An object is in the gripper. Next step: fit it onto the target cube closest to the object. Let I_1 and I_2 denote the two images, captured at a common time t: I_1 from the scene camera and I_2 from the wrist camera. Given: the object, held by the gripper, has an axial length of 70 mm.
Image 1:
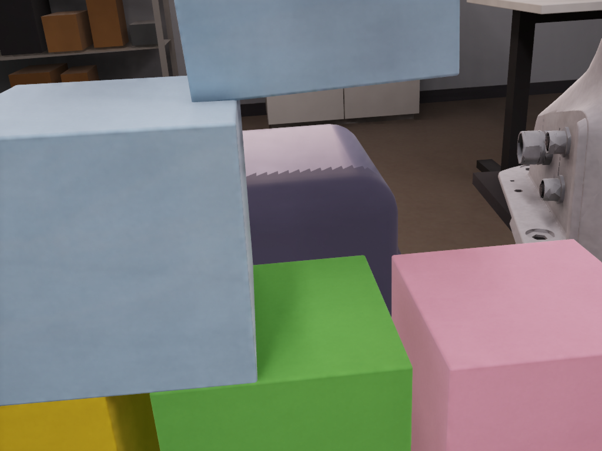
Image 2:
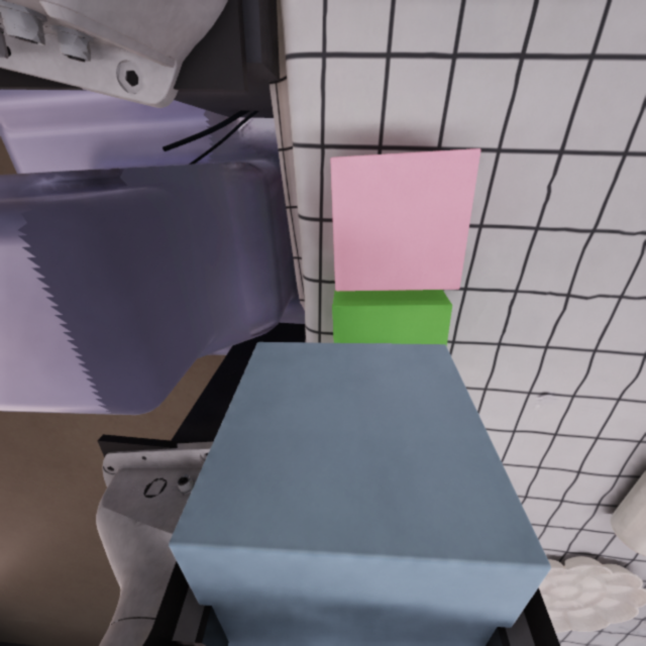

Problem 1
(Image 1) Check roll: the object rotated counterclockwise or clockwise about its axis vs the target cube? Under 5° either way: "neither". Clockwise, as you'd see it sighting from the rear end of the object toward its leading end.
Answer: neither
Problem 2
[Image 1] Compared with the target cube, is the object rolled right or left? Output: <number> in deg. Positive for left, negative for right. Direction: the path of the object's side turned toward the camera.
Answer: 2
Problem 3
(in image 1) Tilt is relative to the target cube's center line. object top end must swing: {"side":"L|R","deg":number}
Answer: {"side":"R","deg":2}
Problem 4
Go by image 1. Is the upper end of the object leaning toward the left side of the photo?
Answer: Yes
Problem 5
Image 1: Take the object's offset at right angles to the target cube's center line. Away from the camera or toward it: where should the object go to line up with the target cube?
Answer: Toward it
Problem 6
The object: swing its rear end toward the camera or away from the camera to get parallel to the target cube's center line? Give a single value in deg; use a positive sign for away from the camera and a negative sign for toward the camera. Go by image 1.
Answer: 2
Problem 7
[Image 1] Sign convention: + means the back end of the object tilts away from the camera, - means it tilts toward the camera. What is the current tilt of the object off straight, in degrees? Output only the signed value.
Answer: -2
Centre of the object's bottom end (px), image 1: (315, 67)
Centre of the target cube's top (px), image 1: (321, 307)
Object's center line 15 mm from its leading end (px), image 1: (310, 16)
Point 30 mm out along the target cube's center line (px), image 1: (317, 220)
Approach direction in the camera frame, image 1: [0.06, 0.92, 0.39]
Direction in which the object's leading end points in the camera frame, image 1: [0.10, 0.90, 0.42]
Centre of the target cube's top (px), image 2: (389, 335)
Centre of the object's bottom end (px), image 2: (348, 410)
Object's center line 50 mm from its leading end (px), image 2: (348, 539)
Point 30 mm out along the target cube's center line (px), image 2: (395, 363)
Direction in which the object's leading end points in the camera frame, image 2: [0.07, -0.50, 0.86]
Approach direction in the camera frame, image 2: [0.09, -0.46, 0.88]
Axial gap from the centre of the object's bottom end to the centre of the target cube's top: 71.2 mm
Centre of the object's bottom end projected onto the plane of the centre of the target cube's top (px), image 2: (350, 330)
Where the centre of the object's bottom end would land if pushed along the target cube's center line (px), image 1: (324, 271)
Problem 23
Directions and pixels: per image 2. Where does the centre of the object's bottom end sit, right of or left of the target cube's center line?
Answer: Left
